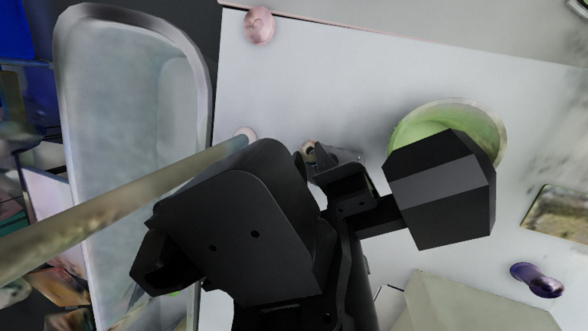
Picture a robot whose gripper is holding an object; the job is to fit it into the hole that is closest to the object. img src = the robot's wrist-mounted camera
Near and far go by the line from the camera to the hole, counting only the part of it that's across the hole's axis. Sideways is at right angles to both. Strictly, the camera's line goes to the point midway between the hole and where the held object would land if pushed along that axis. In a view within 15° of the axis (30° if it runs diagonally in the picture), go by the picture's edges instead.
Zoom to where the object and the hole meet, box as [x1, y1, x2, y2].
[270, 130, 370, 230]
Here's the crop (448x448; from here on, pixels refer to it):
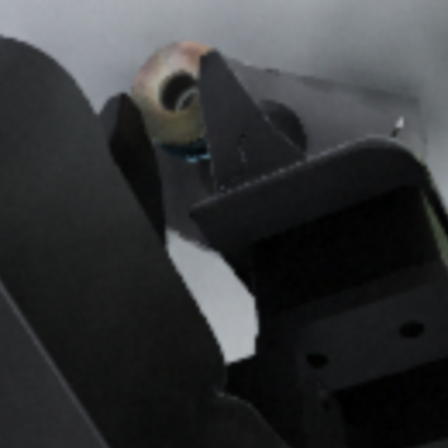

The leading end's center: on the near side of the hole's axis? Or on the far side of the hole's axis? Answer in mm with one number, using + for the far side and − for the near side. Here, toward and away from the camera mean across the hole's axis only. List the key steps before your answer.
Leading end at (198, 110), hole at (250, 152)
Gap along the axis ≈ 3.3 mm
Pushed straight in, it lands at (205, 116)
Its miss has a component of 57.8 px to the far side
Scale that way ≈ 3.85 px/mm
Offset = 57.8 / 3.85 = 15.0 mm
Answer: 15.0

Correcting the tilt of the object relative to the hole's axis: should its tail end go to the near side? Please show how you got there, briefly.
If it were straight, the object would be seen about 37° from end-on
It's seen about 32° from end-on
Its tail end leans 37 - 32 = 5° to the near side, so its leading end points to the far side
Answer: No
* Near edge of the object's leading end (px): (234, 139)
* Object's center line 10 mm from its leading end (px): (176, 96)
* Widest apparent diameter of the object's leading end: 105 px
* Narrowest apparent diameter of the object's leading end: 88 px
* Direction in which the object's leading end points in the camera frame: [0.52, 0.24, 0.82]
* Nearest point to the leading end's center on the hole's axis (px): (243, 146)
